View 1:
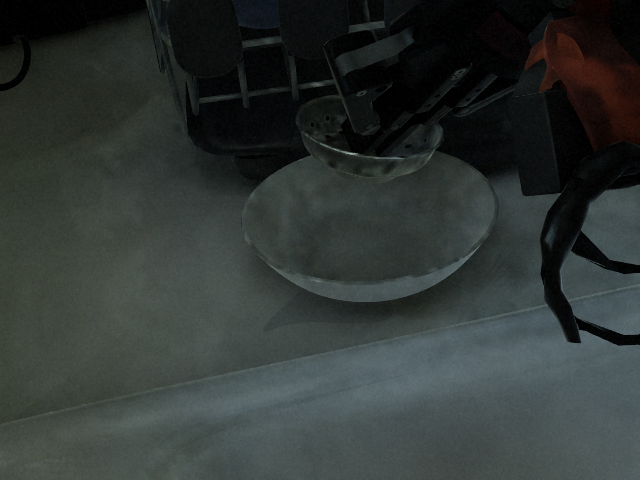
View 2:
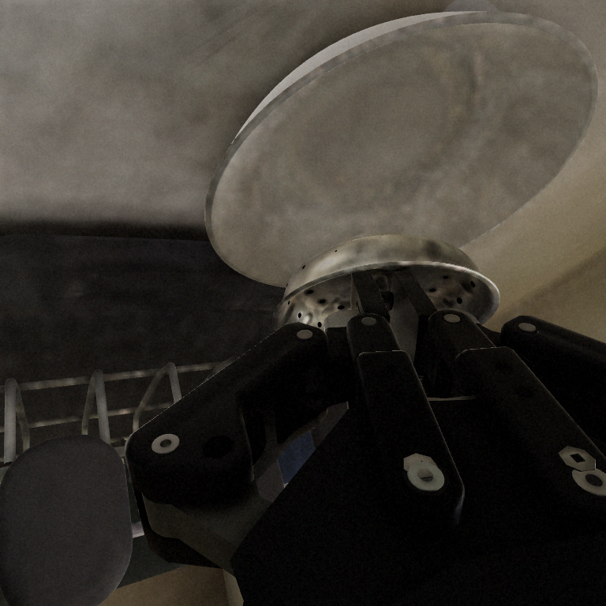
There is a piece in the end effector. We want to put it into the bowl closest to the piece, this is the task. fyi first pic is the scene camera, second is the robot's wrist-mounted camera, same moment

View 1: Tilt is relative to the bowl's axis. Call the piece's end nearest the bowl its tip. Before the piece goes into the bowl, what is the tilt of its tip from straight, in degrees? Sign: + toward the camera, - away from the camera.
+4°

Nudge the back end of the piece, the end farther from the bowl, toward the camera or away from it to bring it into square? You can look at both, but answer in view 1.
Toward the camera

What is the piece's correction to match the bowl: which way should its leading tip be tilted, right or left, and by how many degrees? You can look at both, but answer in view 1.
Right, 12 degrees

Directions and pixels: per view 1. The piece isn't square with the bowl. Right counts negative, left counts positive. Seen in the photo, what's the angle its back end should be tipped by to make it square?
12°

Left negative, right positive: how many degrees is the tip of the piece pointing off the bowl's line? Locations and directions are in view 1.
-12°

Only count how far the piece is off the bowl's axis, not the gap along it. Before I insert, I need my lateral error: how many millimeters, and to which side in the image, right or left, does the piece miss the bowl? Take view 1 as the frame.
1.2 mm, left

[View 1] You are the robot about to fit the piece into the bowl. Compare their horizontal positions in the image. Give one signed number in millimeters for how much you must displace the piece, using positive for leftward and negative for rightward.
-1.2 mm

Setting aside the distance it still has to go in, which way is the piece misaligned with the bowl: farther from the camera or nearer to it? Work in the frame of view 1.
Farther

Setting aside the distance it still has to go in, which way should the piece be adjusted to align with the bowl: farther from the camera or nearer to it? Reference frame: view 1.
Nearer
